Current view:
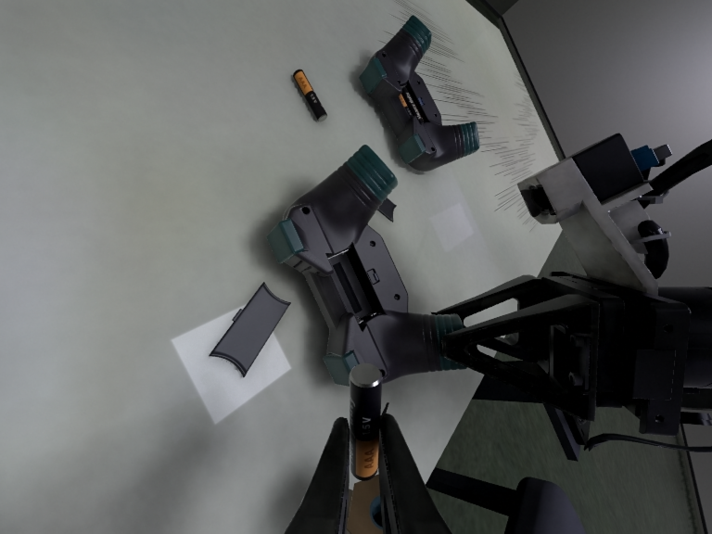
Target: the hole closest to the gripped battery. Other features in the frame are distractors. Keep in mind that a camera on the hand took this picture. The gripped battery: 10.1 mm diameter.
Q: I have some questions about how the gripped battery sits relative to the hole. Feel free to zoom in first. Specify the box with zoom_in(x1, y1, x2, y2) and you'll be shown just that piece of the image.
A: zoom_in(280, 364, 450, 534)
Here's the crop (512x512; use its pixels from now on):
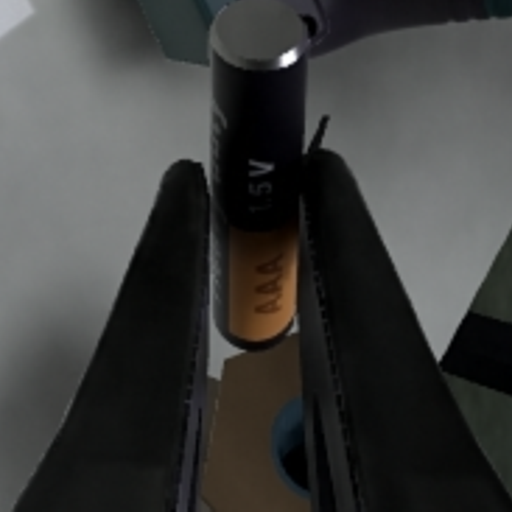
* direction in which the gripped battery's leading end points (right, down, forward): [0.00, 0.93, 0.38]
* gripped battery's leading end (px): (253, 314)
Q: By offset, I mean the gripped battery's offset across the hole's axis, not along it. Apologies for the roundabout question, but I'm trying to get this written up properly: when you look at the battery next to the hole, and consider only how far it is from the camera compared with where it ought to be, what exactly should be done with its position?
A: Move it farther from the camera
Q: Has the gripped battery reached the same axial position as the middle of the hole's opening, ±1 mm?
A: no
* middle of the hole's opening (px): (315, 444)
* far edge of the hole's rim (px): (315, 400)
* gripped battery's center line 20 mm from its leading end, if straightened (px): (254, 202)
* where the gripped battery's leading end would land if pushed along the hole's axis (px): (251, 472)
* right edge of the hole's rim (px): (354, 449)
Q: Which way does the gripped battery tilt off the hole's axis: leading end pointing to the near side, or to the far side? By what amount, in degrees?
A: 1.8° to the near side
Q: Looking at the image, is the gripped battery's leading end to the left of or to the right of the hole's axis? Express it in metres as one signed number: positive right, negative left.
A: -0.009
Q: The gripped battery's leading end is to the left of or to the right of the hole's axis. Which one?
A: left
